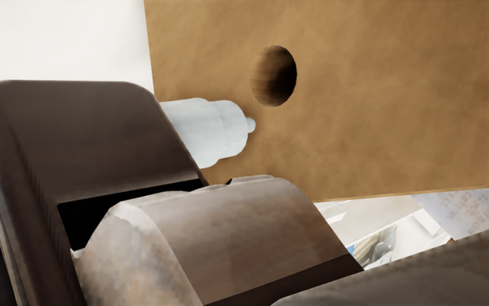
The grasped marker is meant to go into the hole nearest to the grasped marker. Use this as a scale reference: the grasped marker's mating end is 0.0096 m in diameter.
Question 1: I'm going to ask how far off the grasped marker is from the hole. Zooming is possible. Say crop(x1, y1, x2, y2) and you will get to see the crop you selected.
crop(50, 6, 350, 306)
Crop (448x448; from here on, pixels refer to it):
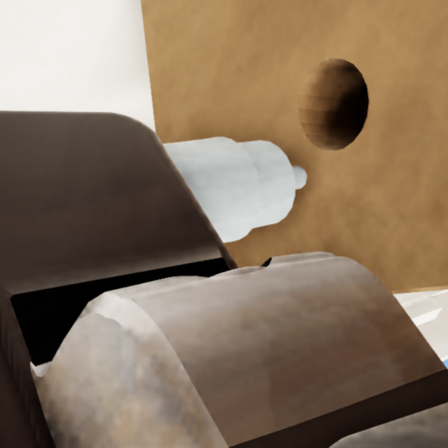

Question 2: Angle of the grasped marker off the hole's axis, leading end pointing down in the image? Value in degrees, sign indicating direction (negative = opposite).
-6

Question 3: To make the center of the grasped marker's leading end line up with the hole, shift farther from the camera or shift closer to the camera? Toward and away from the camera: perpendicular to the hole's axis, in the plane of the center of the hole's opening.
Closer

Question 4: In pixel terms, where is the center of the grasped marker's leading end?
(303, 176)

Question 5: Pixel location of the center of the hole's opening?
(332, 104)

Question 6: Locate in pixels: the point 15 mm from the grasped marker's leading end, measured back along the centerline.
(209, 191)

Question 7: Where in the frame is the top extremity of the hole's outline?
(334, 57)

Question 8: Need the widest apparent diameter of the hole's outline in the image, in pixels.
93 px

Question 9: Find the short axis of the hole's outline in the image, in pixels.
69 px

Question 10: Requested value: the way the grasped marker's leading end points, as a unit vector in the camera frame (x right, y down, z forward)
[0.68, -0.15, 0.72]

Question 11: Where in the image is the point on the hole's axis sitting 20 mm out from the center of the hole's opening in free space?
(202, 91)

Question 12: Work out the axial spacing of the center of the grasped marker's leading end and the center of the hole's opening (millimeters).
2.2 mm

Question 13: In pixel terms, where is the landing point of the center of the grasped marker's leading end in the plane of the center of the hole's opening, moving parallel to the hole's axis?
(315, 176)

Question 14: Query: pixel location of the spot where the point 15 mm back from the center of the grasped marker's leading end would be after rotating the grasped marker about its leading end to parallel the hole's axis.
(207, 175)

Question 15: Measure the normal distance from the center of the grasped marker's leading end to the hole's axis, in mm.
8.9 mm
